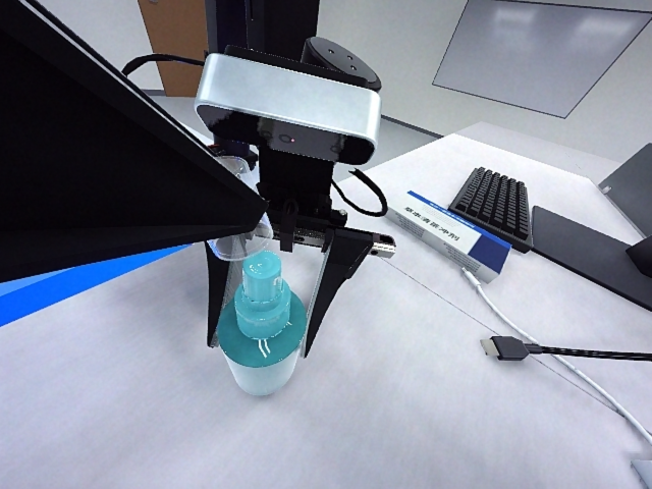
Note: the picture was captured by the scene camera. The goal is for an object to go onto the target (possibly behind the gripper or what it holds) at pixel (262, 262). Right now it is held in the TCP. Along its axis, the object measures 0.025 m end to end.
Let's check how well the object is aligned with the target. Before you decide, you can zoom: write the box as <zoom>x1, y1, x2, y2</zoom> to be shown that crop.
<zoom>200, 190, 340, 330</zoom>
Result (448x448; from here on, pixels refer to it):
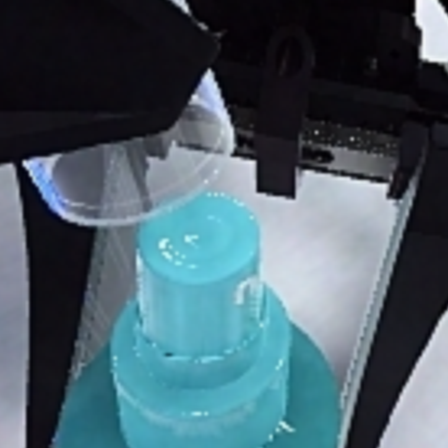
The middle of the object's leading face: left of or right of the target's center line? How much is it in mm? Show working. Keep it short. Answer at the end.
Bottom at (141,156), target at (199,232)
Gap along the axis ≈ 10.4 mm
Pushed straight on, it lands at (149,219)
Its miss has a component of 48.6 px left
Scale that way ≈ 8.76 px/mm
Offset = 48.6 / 8.76 = 5.5 mm
Final answer: 5.5 mm left
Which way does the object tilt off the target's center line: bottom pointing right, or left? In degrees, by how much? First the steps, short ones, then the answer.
Bottom at (141,156)
10 mm back along its center line: (105,81)
If it were straight, that would be at (131,82)
The difference has a component of 26.5 px left
At about 10.93 px/mm, that's 26.5 / 10.93 = 2.4 mm
Its back end leans asin(2.4 / 10) = 14° that way, so its bottom points right
Final answer: 14° right
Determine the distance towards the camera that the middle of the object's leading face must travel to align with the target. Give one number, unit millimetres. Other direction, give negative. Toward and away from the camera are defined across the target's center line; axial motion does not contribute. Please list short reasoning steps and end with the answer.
Bottom at (141,156), target at (199,232)
Gap along the axis ≈ 10.4 mm
Pushed straight on, it lands at (149,219)
Its miss has a component of 18.4 px farther from the camera
Scale that way ≈ 6.24 px/mm
Offset = 18.4 / 6.24 = 2.9 mm
Final answer: 2.9
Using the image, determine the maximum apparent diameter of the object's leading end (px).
199
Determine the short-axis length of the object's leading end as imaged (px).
113
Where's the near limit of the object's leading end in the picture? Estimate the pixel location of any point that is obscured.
(142,221)
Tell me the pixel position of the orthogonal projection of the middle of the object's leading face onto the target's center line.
(196,170)
